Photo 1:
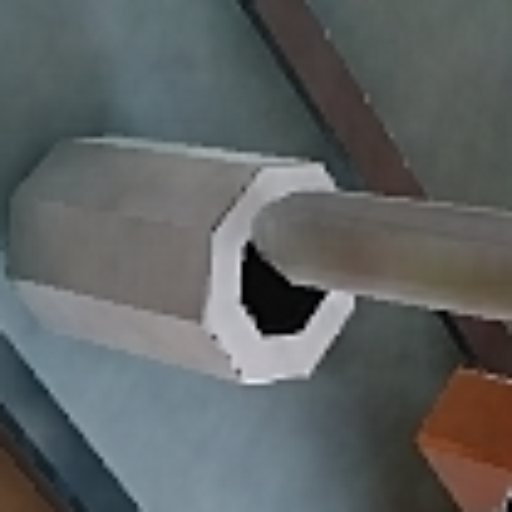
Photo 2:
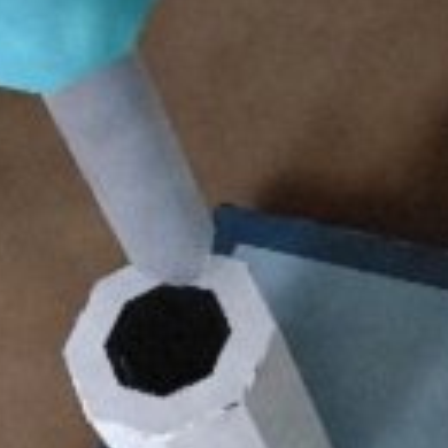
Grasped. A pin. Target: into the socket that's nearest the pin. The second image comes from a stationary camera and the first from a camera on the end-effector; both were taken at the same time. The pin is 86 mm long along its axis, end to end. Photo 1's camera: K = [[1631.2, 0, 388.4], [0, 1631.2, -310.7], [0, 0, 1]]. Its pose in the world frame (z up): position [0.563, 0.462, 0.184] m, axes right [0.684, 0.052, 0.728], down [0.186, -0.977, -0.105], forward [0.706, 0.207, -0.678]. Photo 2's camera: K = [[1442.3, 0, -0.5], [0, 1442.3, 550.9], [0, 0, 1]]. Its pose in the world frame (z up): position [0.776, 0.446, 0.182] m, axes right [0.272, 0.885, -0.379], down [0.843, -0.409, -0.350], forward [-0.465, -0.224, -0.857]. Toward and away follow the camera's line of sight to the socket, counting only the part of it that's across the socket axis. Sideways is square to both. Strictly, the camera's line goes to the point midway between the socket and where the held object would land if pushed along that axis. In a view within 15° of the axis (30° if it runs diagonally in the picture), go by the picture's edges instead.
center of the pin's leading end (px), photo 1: [268, 229]
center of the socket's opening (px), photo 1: [286, 270]
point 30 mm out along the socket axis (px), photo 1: [503, 314]
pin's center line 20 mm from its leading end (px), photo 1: [410, 250]
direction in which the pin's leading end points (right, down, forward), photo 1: [-0.73, 0.12, 0.67]
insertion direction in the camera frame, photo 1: [-0.73, 0.10, 0.68]
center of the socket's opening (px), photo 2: [166, 338]
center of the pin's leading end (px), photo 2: [183, 266]
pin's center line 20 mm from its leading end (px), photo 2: [129, 154]
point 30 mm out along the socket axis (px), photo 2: [71, 177]
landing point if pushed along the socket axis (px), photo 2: [189, 278]
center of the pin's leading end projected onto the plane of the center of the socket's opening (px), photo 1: [251, 226]
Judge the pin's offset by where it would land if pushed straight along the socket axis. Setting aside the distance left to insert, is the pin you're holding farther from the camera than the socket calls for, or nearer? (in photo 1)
Nearer
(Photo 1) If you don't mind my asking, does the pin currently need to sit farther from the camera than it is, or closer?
farther
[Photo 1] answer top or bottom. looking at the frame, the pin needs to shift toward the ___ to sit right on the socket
bottom
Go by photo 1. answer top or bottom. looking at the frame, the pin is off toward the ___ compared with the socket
top
